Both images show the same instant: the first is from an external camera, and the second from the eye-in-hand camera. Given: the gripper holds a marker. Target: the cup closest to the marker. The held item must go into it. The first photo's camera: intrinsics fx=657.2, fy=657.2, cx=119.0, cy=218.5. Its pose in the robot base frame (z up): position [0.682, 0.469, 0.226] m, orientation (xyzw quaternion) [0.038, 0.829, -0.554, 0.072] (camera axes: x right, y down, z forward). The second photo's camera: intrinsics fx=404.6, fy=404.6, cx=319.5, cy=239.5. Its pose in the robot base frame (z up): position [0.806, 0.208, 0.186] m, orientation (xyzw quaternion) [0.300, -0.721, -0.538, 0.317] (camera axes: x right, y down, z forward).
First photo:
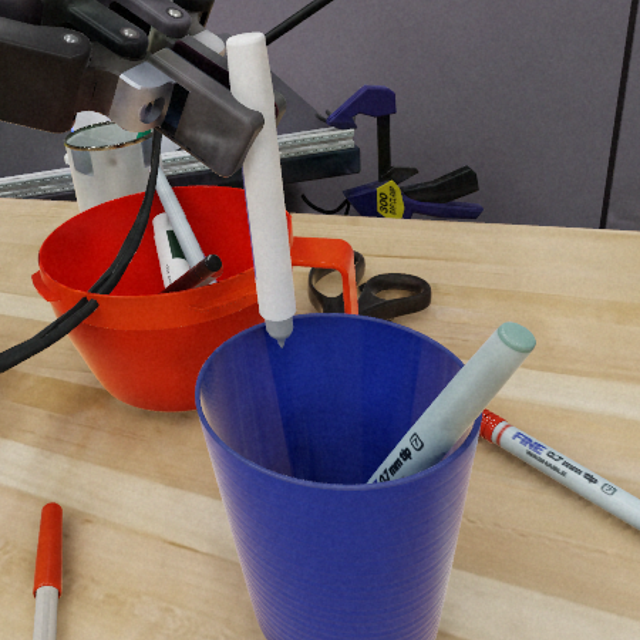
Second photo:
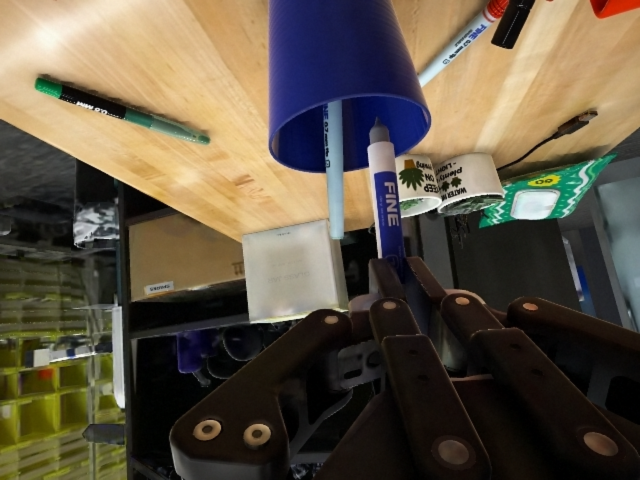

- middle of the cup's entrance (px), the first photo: [329, 384]
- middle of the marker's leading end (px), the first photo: [282, 347]
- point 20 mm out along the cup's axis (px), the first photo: [326, 328]
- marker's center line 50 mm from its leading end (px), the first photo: [266, 215]
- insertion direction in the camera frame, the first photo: [0.16, 0.91, 0.38]
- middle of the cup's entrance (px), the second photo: [349, 141]
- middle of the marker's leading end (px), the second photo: [377, 116]
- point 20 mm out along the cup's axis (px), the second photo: [355, 178]
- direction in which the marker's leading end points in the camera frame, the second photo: [-0.06, -0.98, 0.21]
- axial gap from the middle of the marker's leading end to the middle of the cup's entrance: 0.1 mm
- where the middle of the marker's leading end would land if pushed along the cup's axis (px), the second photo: [377, 116]
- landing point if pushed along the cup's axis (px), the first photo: [282, 347]

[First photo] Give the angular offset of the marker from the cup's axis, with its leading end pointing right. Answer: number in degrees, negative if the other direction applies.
2

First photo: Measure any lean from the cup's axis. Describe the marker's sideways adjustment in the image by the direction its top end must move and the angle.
Right, 2°

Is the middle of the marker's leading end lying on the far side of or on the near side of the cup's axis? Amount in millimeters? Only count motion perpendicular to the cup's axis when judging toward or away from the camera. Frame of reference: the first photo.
far side, 19.8 mm

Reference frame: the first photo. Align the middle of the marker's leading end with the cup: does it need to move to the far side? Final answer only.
no

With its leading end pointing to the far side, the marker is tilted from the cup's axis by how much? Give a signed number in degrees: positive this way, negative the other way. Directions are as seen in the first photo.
4
